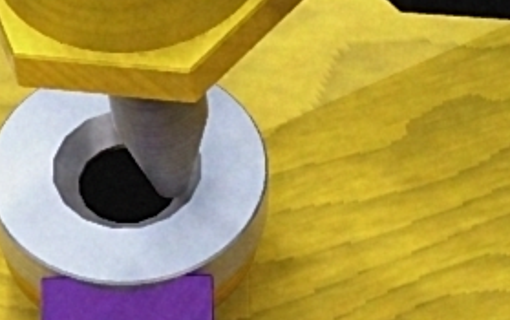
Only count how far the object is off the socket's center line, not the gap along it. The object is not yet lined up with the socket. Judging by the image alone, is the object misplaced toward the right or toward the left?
Toward the right
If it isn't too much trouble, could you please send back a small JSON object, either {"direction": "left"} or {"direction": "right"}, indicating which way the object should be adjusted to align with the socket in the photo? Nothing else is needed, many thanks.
{"direction": "left"}
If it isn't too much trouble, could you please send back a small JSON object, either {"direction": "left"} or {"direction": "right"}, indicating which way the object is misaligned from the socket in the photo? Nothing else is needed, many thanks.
{"direction": "right"}
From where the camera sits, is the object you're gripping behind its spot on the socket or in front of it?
In front
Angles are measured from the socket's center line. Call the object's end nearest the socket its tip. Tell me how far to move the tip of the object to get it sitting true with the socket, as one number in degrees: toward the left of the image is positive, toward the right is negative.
3.9°
